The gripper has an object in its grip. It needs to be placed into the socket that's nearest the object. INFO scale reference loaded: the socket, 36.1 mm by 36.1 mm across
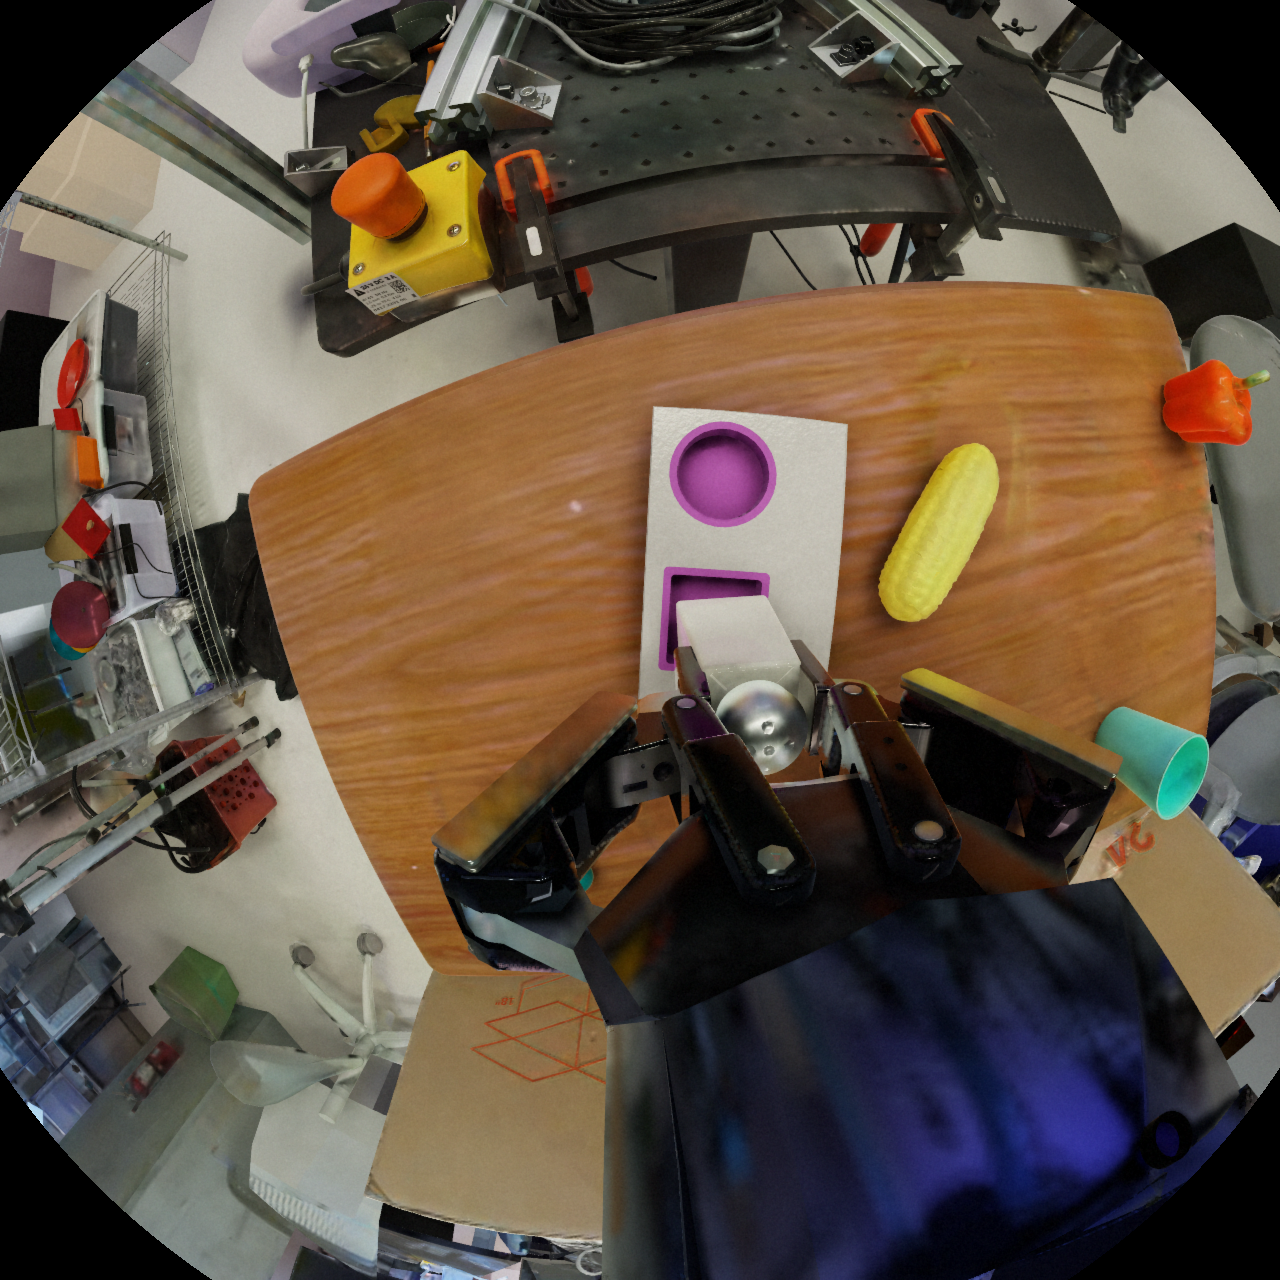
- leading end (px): (722, 640)
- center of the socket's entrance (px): (713, 622)
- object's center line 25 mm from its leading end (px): (733, 666)
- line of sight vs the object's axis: 23°
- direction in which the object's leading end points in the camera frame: [-0.01, -0.36, 0.93]
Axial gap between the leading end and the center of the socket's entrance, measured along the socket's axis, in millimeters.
Can't tell exactly from nearly end-on: roughly 0 to 17 mm. A side view would settle it.
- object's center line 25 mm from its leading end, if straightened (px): (728, 656)
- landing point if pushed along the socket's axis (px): (721, 636)
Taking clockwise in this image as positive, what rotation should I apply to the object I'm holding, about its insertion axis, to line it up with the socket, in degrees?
+7°
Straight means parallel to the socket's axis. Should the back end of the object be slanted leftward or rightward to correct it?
It should be slanted leftward.
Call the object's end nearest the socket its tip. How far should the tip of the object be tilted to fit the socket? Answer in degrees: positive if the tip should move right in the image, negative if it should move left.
+5°
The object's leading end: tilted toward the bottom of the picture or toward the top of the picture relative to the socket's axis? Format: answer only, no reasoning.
up
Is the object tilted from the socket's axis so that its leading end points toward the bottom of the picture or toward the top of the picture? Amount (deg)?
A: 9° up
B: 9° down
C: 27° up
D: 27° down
A
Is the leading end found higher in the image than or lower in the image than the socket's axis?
lower
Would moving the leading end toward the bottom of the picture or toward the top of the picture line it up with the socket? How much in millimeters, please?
5.7 mm up
